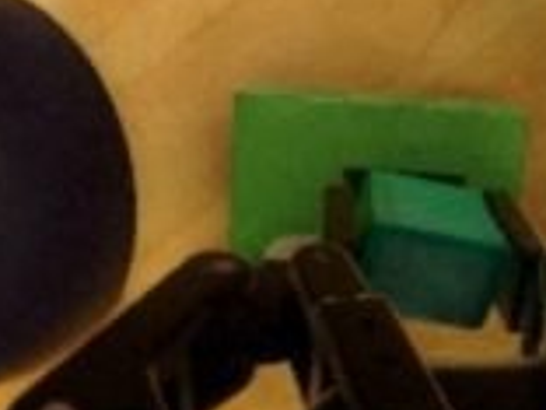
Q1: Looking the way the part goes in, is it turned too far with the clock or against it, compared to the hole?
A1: With it
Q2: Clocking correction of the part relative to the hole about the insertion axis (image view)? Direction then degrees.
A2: CCW 10 deg
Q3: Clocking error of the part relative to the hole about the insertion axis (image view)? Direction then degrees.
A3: CW 10 deg
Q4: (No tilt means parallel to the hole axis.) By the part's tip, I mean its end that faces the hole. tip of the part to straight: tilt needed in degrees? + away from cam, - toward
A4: +9°
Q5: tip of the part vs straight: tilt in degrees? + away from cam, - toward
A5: -9°
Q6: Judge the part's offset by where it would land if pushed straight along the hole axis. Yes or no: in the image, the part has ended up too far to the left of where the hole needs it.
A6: No
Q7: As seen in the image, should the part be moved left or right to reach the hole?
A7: Left
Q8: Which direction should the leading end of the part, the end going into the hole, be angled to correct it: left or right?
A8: right
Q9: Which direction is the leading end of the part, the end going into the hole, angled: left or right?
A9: left
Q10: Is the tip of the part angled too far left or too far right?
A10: Too far left
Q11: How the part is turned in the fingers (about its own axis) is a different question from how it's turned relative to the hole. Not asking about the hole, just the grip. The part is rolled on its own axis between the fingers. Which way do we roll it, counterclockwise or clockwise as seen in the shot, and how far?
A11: Counterclockwise, 11°
